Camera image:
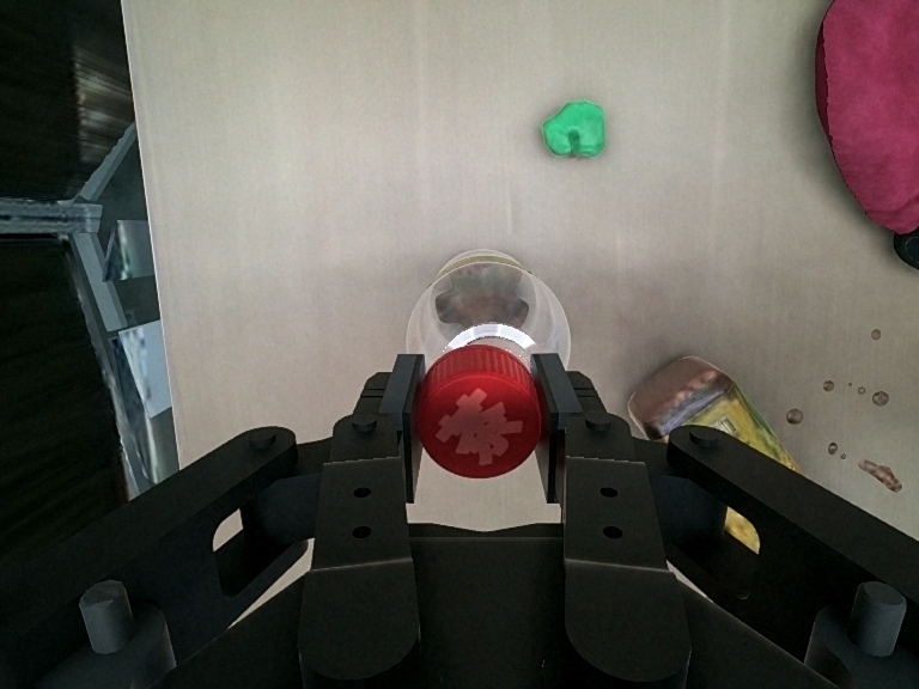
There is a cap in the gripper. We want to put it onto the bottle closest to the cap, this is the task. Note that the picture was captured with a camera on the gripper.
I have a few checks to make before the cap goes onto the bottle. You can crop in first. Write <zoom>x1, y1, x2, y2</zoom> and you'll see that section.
<zoom>360, 330, 560, 530</zoom>
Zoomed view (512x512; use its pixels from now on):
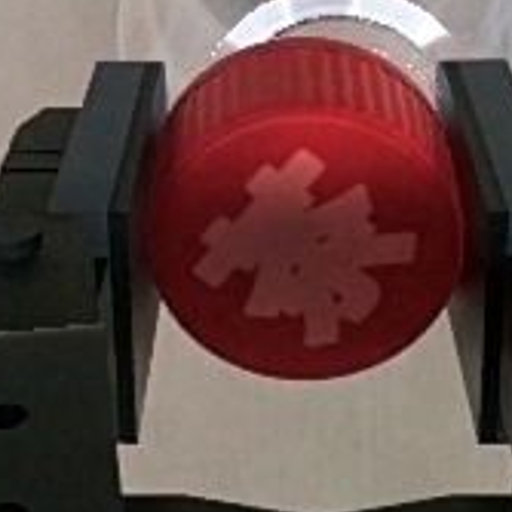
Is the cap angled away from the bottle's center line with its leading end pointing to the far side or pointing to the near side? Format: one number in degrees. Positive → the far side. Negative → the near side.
-11
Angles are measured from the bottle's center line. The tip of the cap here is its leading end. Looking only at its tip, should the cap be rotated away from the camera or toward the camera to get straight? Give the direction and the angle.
Away from the camera, 11°
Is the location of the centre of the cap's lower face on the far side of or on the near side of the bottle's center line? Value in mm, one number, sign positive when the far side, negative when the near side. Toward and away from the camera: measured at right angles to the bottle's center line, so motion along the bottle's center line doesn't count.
-0.3
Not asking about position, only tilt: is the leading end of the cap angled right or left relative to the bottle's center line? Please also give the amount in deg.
0 deg
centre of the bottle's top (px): [342, 161]
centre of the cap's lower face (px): [302, 172]
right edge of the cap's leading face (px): [450, 165]
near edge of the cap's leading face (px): [295, 35]
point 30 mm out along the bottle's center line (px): [351, 260]
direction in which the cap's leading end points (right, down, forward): [0.01, -0.37, 0.93]
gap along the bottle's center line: 4.6 mm
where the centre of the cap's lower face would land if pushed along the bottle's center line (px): [302, 159]
